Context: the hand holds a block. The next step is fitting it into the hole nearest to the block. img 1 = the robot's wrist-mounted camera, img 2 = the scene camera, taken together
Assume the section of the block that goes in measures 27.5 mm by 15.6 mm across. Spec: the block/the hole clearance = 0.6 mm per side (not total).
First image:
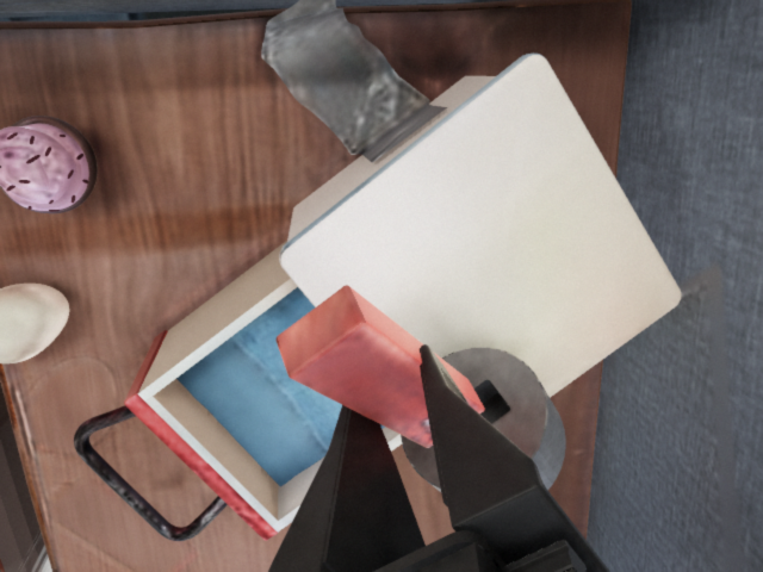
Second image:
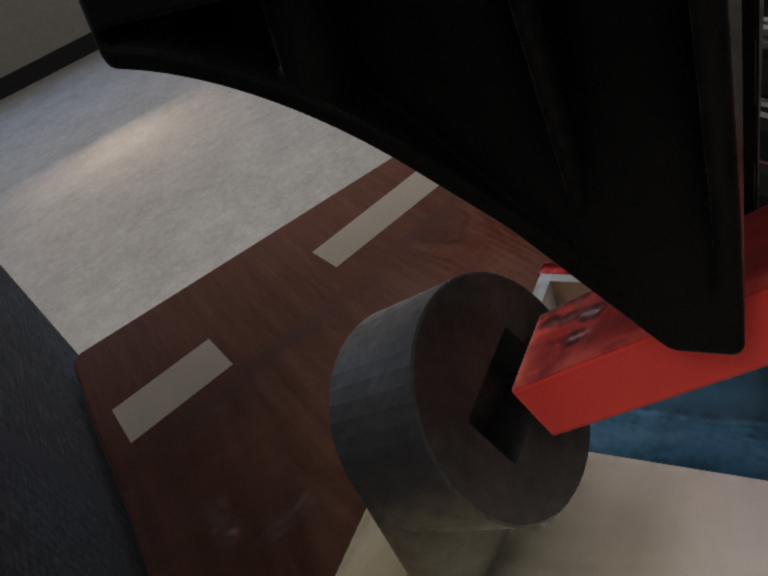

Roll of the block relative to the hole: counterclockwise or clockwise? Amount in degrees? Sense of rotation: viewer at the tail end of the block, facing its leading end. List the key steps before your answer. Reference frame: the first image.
Across its leading end, its midline runs from (419, 433) to (477, 394)
Matched to the hole, that would run from (421, 436) to (475, 391)
So it's rolled about 6° clockwise
=> clockwise, 6°
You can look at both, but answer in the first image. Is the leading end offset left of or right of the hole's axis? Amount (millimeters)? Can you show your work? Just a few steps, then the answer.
Leading end at (448, 414), hole at (469, 415)
Gap along the axis ≈ 6.2 mm
Pushed straight in, it lands at (453, 420)
Its miss has a component of 16.4 px left
Scale that way ≈ 2.48 px/mm
Offset = 16.4 / 2.48 = 6.6 mm
=> left, 6.6 mm
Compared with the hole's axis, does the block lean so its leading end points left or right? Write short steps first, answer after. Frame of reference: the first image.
Leading end at (448, 414)
50 mm back along its center line: (382, 371)
If it were straight, that would be at (393, 355)
The difference has a component of 12.5 px left
At about 2.88 px/mm, that's 12.5 / 2.88 = 4.3 mm
Its tail end leans asin(4.3 / 50) = 5° that way, so its leading end points right
=> right
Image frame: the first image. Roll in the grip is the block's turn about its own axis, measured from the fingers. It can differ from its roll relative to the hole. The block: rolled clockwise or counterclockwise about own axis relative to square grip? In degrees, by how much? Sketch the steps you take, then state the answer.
Across its leading end, its midline runs from (419, 433) to (477, 394)
Square in the fingers, that would run from (418, 430) to (479, 397)
So it's rolled about 6° counterclockwise
=> counterclockwise, 6°
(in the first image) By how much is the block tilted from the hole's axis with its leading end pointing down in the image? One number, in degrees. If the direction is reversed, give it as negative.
-5
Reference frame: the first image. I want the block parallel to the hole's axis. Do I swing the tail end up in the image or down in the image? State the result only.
up
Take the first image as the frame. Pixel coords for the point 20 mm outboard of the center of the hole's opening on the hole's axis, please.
(451, 394)
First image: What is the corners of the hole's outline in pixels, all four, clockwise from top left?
(430, 420), (488, 378), (511, 409), (450, 453)
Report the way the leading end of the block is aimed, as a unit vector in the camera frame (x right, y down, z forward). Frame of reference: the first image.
[0.51, 0.43, 0.75]
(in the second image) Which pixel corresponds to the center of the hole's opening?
(510, 392)
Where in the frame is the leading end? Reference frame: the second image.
(544, 373)
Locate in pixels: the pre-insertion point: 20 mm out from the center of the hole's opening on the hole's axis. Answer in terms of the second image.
(580, 375)
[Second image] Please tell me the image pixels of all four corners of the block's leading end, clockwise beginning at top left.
(537, 314), (576, 357), (552, 439), (507, 391)
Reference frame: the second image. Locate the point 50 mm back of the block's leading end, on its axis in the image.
(754, 287)
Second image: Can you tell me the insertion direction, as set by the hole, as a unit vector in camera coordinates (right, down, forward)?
[-0.61, 0.29, 0.74]
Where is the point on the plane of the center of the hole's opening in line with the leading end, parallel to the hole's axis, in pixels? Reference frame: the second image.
(524, 378)
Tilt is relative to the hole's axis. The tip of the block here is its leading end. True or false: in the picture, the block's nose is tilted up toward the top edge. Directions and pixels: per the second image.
False
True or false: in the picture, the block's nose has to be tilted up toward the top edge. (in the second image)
True
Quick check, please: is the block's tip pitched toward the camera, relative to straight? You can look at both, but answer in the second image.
Yes
